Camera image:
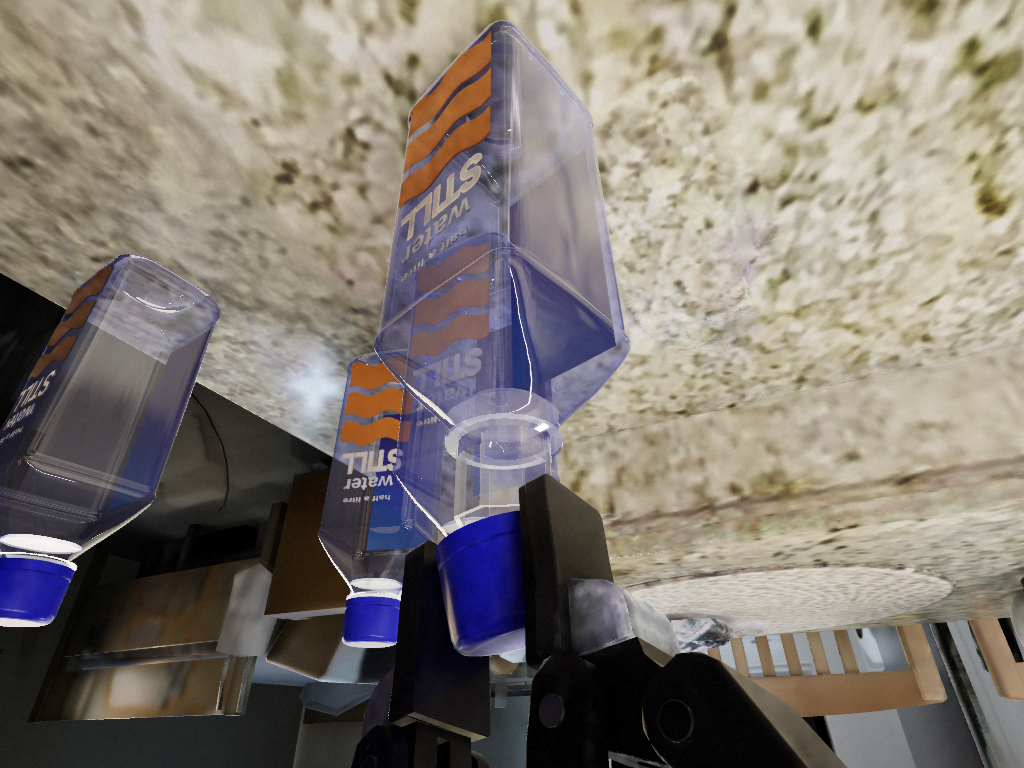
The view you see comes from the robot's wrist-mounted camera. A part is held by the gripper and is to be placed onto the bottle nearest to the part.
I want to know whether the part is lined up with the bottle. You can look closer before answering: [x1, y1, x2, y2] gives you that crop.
[380, 440, 620, 680]
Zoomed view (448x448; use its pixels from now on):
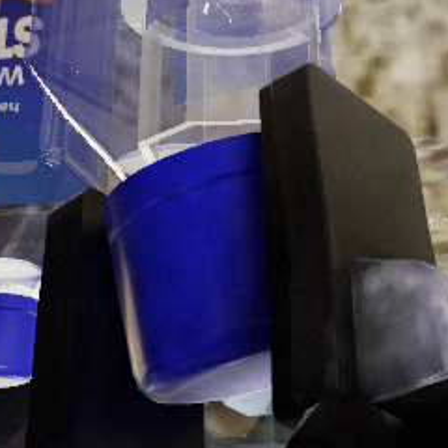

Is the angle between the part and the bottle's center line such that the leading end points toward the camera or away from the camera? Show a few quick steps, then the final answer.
If it were straight, the part would be seen about 73° from end-on
It's seen about 72° from end-on
Its back end leans 73 - 72 = 1° toward the camera, so its leading end points away from the camera
Answer: away

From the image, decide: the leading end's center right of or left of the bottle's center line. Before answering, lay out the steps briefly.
Leading end at [227, 183], bottle at [233, 152]
Gap along the axis ≈ 5.7 mm
Pushed straight on, it lands at [226, 139]
Its miss has a component of 6.0 px left
Scale that way ≈ 7.59 px/mm
Offset = 6.0 / 7.59 = 0.8 mm
Answer: left

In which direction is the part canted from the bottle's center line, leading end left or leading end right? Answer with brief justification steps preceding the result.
Leading end at [227, 183]
20 mm back along its center line: [266, 348]
If it were straight, that would be at [228, 355]
The difference has a component of 38.1 px right
At about 8.63 px/mm, that's 38.1 / 8.63 = 4.4 mm
Its back end leans asin(4.4 / 20) = 13° that way, so its leading end points left
Answer: left

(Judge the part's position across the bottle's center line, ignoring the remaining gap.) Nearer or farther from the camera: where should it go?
farther
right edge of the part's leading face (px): [346, 155]
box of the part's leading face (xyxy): [103, 129, 347, 230]
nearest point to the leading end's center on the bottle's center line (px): [233, 195]
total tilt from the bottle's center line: 13 degrees
